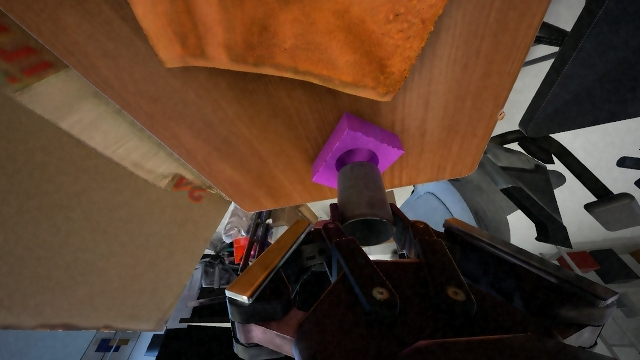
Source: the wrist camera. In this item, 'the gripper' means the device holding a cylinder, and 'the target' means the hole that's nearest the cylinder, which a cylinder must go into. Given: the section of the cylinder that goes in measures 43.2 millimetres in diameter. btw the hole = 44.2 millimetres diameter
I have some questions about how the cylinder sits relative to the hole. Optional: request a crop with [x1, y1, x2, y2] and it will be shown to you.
[280, 90, 450, 260]
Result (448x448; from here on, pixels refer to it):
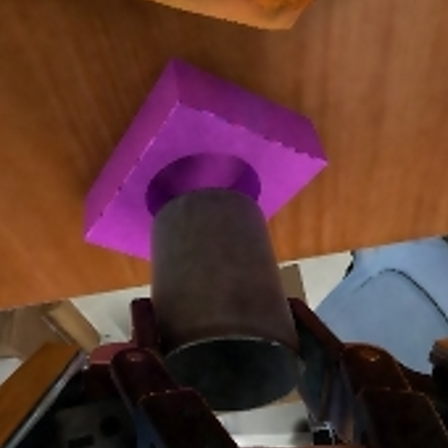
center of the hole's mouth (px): (202, 196)
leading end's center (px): (207, 230)
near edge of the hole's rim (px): (195, 153)
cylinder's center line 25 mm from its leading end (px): (214, 281)
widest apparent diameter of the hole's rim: 116 px
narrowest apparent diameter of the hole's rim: 79 px
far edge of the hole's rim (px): (208, 231)
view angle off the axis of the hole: 46.3°
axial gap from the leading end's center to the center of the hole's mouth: 14 mm
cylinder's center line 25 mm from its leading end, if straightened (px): (216, 285)
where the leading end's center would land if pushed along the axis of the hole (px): (203, 203)
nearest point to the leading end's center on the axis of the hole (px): (206, 223)
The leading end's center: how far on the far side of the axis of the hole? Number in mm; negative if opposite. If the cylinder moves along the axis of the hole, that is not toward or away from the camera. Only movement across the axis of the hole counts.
4
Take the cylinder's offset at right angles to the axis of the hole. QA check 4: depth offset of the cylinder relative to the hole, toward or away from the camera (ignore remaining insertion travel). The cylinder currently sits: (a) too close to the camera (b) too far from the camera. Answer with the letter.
b
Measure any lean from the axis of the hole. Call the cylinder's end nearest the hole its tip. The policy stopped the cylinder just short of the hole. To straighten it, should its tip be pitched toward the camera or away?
Its tip should be pitched toward the camera.
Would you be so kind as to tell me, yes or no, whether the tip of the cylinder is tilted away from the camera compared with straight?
Yes
